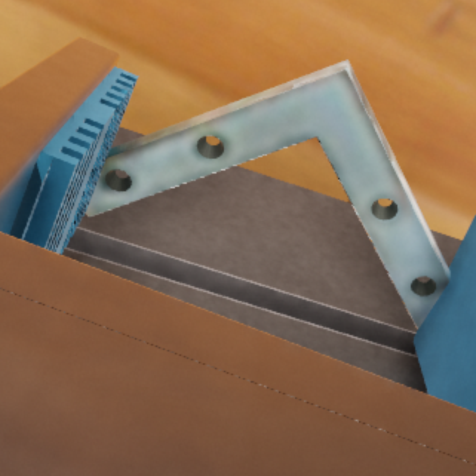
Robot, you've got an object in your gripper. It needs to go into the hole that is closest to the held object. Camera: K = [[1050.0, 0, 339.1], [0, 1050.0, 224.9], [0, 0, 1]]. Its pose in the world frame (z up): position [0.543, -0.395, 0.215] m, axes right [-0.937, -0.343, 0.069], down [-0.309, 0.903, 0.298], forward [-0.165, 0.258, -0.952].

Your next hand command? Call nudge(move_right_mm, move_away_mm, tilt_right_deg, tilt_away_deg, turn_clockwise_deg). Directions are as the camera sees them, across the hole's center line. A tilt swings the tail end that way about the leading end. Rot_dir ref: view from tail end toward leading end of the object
nudge(0.3, 0.1, 0, -2, -1)
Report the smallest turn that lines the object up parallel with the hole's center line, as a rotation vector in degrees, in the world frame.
[-2, 0, 0]
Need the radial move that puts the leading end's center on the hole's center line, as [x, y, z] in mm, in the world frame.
[-0.3, 0.0, 0.0]
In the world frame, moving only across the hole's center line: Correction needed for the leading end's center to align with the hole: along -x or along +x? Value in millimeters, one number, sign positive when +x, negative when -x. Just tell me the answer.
-0.3
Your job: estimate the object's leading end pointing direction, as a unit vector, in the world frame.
[0.01, 0.94, -0.34]
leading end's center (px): (257, 271)
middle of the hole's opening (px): (250, 293)
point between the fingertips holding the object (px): (282, 211)
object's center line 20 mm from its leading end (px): (305, 160)
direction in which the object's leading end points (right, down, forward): [-0.35, 0.74, 0.57]
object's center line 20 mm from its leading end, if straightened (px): (303, 162)
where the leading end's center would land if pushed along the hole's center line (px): (248, 292)
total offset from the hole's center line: 0.3 mm
